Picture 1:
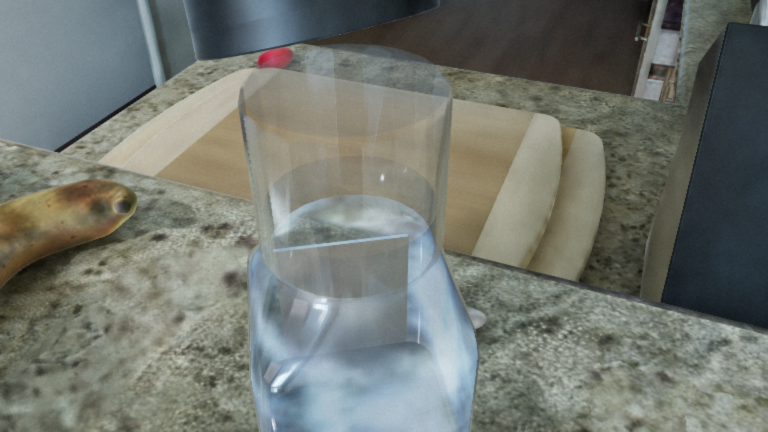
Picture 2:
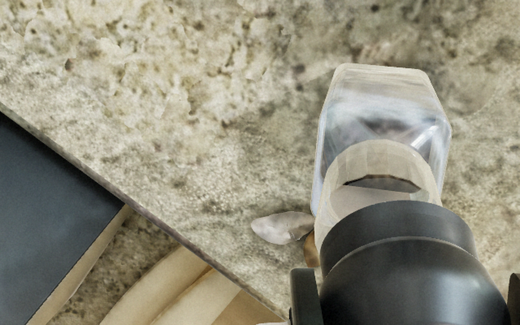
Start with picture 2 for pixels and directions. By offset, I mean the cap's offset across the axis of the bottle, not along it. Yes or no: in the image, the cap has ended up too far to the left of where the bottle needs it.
No
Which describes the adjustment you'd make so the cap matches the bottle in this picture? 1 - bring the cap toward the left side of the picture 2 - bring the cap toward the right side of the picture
1
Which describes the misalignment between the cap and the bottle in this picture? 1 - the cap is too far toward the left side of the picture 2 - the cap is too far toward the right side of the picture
2
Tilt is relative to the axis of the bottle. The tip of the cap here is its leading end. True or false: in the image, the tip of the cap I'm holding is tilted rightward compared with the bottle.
False
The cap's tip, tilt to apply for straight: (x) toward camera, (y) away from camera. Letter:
y
